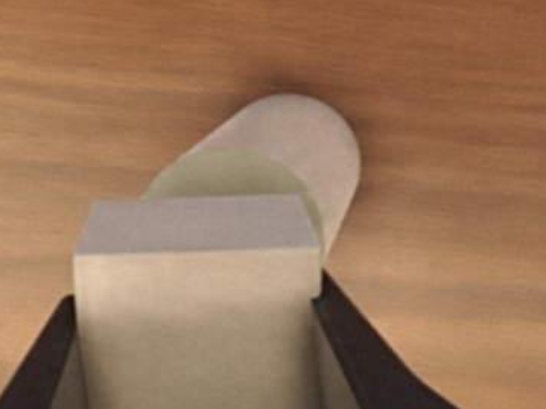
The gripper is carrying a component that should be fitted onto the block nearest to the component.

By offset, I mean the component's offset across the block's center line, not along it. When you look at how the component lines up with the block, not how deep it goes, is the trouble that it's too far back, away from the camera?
Yes

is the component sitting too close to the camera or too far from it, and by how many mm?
too far from the camera, 3 mm

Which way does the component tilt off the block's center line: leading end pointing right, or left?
left

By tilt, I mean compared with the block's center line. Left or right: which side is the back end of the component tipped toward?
Right

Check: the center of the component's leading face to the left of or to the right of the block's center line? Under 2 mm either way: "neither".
left

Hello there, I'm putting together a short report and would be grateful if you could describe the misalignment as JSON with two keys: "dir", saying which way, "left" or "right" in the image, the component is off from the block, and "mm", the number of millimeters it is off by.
{"dir": "left", "mm": 4}
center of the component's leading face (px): [198, 289]
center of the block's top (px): [228, 243]
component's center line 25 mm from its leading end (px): [200, 353]
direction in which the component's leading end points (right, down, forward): [0.00, -0.30, 0.95]

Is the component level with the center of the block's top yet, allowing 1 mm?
no
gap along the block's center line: 15 mm
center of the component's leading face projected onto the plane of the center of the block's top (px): [203, 258]
